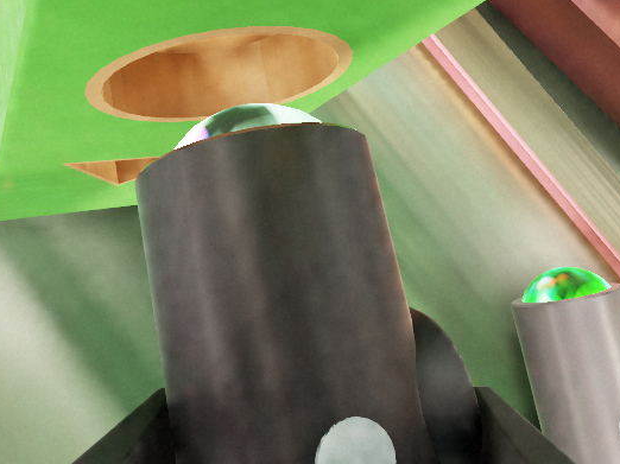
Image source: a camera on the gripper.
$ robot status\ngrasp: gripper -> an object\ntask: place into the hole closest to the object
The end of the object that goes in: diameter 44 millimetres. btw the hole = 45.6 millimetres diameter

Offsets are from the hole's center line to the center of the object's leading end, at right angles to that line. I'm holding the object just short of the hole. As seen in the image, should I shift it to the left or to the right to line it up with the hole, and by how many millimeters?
To the left, 3 mm
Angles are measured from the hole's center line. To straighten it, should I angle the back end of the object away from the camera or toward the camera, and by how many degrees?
Away from the camera, 5.0 degrees
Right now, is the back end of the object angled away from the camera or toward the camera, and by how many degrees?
Toward the camera, 5.0 degrees
